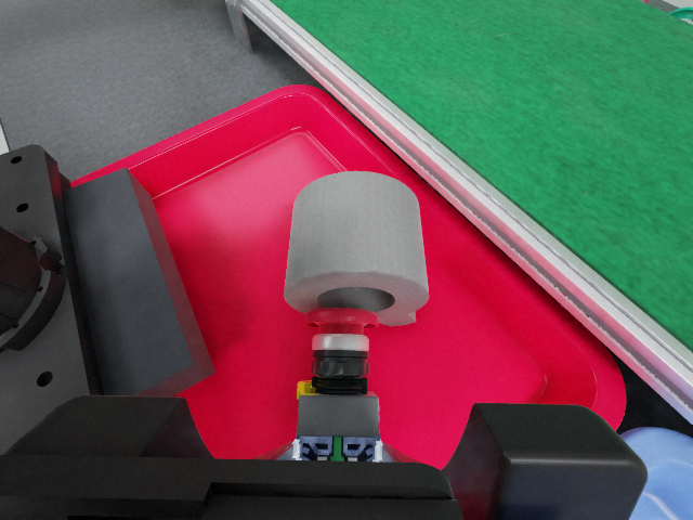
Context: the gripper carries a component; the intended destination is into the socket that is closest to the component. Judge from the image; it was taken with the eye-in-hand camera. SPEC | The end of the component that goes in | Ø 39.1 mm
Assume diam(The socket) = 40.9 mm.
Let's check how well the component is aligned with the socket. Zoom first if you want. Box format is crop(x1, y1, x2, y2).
crop(150, 210, 460, 520)
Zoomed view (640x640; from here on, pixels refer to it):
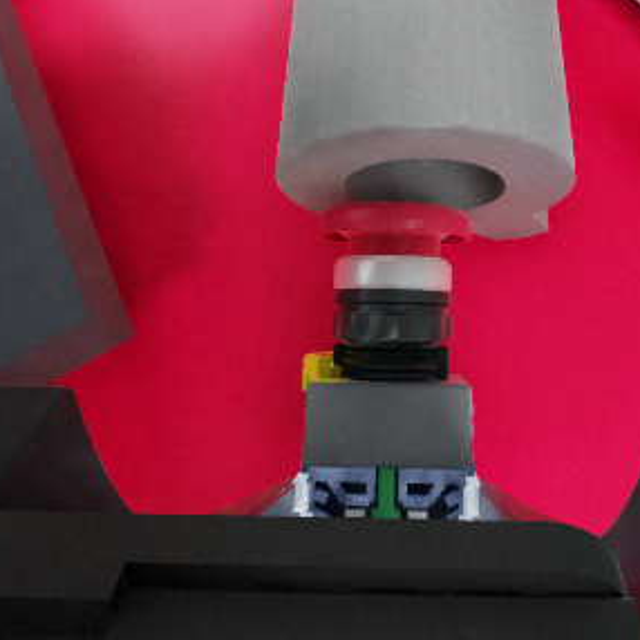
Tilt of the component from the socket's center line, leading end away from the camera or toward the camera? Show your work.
If it were straight, the component would be seen about 72° from end-on
It's seen about 81° from end-on
Its rear end leans 81 - 72 = 9° away from the camera, so its leading end points toward the camera
So: toward
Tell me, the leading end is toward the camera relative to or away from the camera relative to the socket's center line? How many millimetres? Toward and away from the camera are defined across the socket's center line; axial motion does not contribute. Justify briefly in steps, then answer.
Leading end at [394, 207], socket at [424, 189]
Gap along the axis ≈ 3.4 mm
Pushed straight in, it lands at [394, 194]
Its miss has a component of 6.1 px away from the camera
Scale that way ≈ 1.31 px/mm
Offset = 6.1 / 1.31 = 4.7 mm
So: away, 4.7 mm
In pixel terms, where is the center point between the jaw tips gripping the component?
[381, 495]
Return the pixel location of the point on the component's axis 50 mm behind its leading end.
[389, 420]
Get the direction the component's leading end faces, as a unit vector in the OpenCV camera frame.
[0.02, -0.95, 0.31]
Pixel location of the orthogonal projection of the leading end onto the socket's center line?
[424, 202]
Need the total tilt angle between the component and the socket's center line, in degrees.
9°
